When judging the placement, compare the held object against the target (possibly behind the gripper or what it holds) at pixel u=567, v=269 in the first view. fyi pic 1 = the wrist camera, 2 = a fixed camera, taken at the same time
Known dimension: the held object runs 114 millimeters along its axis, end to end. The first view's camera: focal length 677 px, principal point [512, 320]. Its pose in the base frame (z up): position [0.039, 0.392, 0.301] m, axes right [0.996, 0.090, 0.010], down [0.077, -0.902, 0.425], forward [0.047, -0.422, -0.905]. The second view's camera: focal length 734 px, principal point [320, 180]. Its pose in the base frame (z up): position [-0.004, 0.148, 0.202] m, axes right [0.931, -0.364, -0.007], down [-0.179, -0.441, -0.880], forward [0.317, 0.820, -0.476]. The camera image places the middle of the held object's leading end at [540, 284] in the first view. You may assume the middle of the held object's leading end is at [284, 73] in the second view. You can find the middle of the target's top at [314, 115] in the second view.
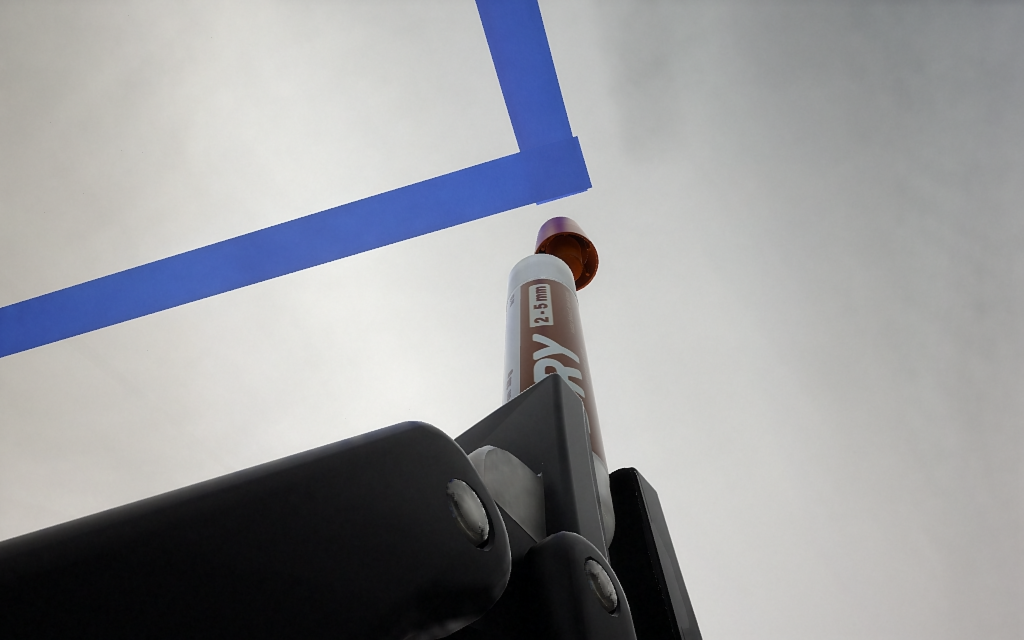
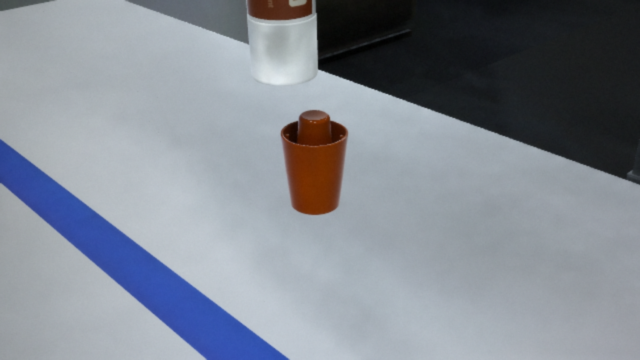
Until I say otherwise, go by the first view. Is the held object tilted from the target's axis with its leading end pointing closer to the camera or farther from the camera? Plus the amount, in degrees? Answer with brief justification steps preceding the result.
If it were straight, the held object would be seen about 22° from end-on
It's seen about 23° from end-on
Its back end leans 23 - 22 = 1° farther from the camera, so its leading end points closer to the camera
Answer: closer, 1 degree
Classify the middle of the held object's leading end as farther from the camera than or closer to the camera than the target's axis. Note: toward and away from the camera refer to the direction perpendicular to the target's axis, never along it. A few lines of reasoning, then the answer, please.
The first view: leading end at [540, 284], target at [567, 269]
The second view: leading end at [284, 73], target at [314, 115]
Let g be the gap along the axis, d the offset away from the first view's camera, and s the offset to the right in the first view
s ≈ -7.8 mm
In the first view it looks 2.2 mm out along the axis: 0.37 g + 0.93 d + 0.05 s = 2.2
In the second view it looks 11.0 mm out along the axis: 0.92 g - 0.32 d + 0.24 s = 11.0
Solving: g = 13.1 mm, d = -2.4 mm
Answer: closer
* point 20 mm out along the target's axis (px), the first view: [573, 297]
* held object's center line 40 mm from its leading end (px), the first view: [545, 357]
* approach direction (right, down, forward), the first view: [-0.01, -0.42, 0.91]
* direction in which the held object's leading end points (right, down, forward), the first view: [0.01, -0.44, 0.90]
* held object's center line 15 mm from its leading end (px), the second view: [282, 18]
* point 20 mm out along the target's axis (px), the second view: [313, 45]
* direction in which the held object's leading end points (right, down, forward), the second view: [0.02, 0.87, 0.49]
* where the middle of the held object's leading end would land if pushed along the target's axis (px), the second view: [286, 119]
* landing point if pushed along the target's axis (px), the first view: [538, 266]
